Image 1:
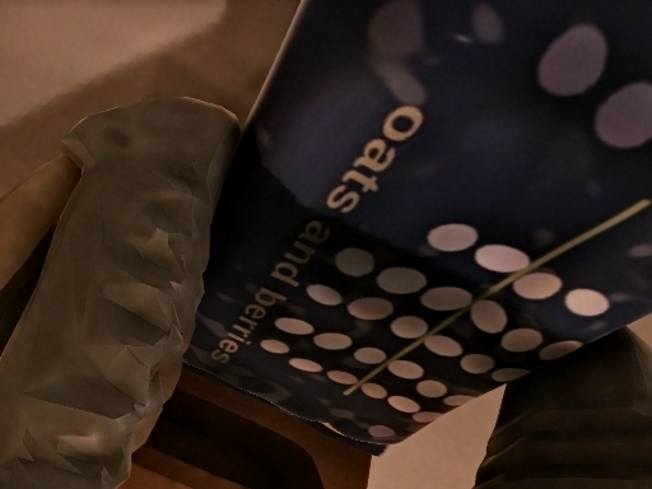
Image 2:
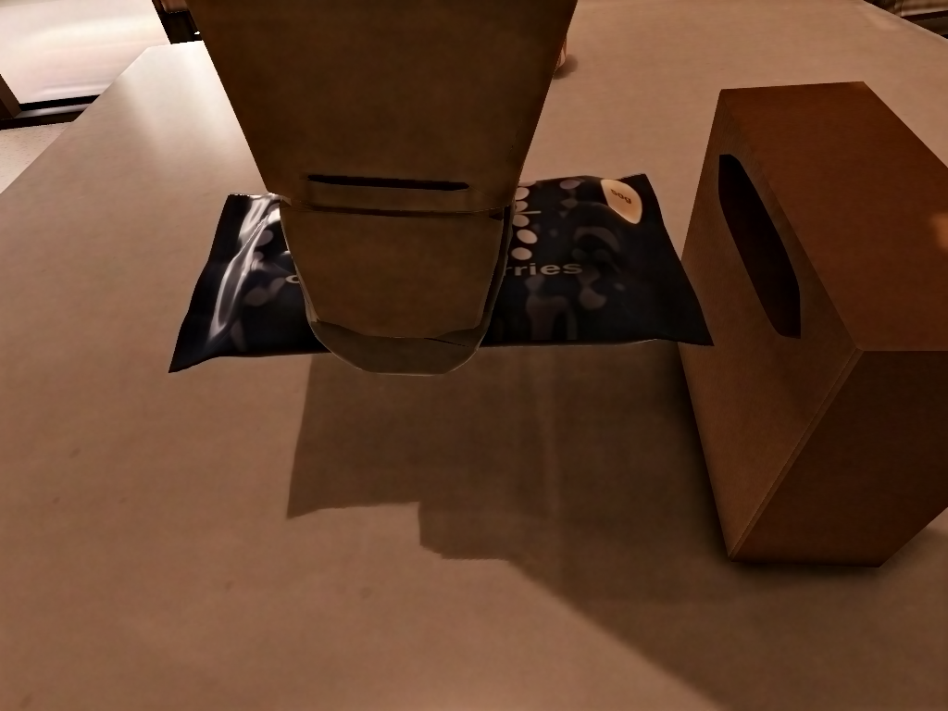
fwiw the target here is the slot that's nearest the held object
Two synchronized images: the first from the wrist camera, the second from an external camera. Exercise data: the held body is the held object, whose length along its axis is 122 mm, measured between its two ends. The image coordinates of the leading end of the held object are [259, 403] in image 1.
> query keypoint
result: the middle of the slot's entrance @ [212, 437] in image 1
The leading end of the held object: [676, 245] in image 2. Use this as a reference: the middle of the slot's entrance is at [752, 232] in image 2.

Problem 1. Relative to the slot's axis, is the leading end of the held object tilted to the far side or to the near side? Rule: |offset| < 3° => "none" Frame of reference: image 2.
far side

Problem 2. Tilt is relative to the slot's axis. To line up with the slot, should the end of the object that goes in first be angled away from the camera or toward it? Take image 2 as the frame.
toward

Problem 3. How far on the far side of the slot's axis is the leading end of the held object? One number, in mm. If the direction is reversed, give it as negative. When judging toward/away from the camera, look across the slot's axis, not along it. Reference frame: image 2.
6.8

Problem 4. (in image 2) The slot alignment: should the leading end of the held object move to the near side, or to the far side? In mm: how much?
6.8 mm to the near side

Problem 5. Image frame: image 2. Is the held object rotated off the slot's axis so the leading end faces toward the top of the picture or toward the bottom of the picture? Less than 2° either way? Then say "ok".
ok
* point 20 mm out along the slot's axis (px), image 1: [245, 412]
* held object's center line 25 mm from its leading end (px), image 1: [302, 364]
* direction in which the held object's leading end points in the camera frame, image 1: [-0.45, 0.54, 0.71]
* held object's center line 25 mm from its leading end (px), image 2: [572, 249]
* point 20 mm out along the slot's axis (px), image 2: [661, 235]
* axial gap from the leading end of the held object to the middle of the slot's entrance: 15.0 mm
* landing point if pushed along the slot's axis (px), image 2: [740, 243]
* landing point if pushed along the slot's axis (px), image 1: [234, 421]
